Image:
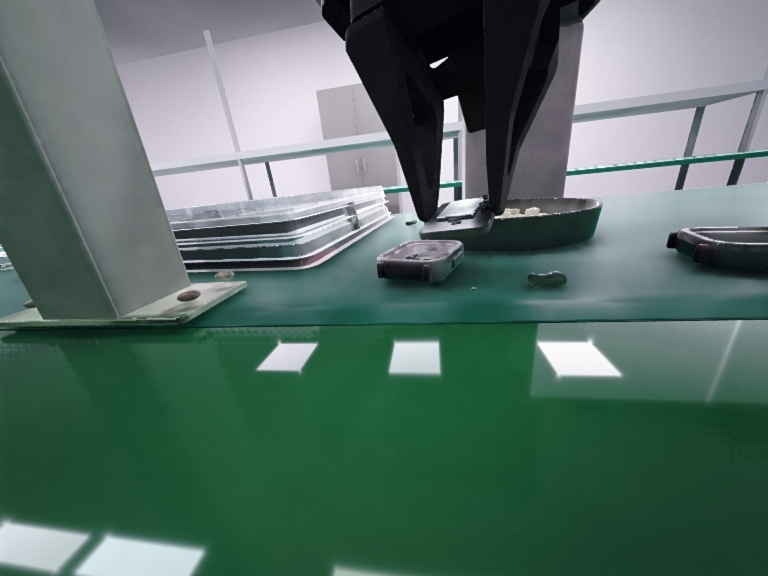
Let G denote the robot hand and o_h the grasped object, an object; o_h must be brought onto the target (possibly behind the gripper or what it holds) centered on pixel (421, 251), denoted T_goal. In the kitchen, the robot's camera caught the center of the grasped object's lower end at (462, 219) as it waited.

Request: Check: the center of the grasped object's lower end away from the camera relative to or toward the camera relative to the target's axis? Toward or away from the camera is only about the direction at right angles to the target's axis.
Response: toward
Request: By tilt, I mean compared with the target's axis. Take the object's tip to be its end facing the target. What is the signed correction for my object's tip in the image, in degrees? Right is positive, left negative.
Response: -9°
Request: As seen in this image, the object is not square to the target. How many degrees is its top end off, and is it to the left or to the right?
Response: 9 degrees, to the left
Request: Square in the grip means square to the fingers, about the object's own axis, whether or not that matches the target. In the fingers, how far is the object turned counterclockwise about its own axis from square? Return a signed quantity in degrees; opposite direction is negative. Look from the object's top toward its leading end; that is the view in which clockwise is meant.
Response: -1
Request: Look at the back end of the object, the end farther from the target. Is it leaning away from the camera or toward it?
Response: Toward it
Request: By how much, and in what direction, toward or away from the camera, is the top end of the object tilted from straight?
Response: 11° toward the camera
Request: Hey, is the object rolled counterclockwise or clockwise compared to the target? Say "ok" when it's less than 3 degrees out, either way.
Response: ok
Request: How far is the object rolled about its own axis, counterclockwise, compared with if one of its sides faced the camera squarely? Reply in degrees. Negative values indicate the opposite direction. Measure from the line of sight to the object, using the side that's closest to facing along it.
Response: -17
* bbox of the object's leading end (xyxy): [418, 200, 502, 240]
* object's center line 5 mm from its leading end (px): (460, 209)
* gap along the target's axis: 15.5 mm
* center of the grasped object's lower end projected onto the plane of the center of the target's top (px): (462, 253)
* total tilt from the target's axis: 15 degrees
